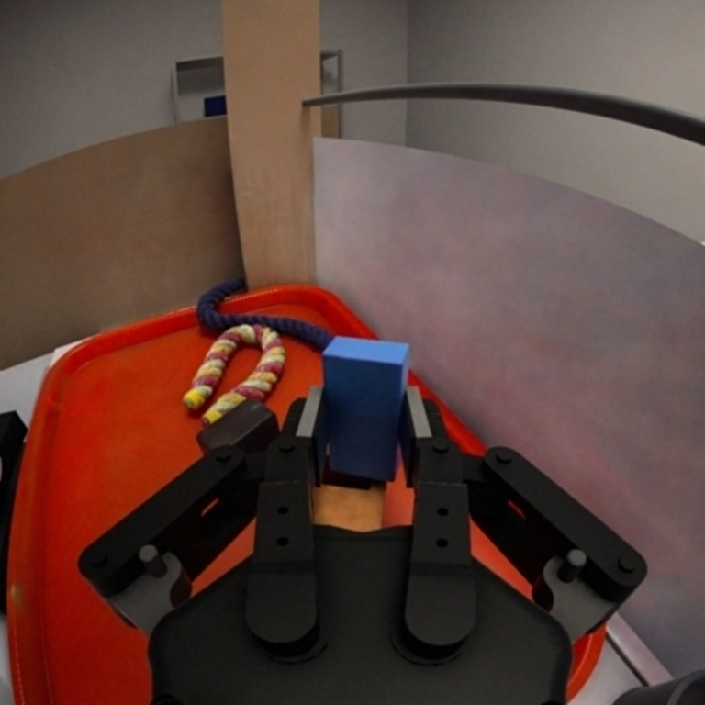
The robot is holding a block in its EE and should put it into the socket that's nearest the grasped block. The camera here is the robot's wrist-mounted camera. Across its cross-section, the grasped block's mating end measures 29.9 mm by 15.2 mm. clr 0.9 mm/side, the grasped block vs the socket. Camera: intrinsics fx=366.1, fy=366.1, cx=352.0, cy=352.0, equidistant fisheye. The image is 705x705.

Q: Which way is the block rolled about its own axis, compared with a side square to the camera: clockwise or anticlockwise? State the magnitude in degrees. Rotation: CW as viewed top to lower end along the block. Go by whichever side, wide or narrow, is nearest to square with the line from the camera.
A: clockwise, 15.7°
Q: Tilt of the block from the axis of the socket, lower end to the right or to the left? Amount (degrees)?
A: right, 1.2°
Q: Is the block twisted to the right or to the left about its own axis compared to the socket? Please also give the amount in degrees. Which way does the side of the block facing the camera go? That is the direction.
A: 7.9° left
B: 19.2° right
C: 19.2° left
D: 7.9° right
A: A
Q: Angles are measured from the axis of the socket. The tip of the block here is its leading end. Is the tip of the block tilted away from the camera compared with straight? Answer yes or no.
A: no
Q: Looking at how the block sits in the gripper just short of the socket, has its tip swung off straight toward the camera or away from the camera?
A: Its tip has swung 8.4° toward the camera.
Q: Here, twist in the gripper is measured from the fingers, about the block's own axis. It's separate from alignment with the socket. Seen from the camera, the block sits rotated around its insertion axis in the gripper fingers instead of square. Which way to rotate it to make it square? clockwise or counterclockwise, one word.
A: counterclockwise
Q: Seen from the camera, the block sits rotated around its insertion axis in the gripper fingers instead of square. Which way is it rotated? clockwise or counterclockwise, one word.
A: clockwise
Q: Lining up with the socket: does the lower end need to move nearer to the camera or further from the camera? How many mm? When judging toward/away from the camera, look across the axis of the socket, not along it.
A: further, 0.6 mm
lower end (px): (366, 465)
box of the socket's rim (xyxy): [301, 452, 374, 490]
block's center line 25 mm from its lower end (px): (366, 424)
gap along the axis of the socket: 4.9 mm
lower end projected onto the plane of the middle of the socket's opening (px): (366, 472)
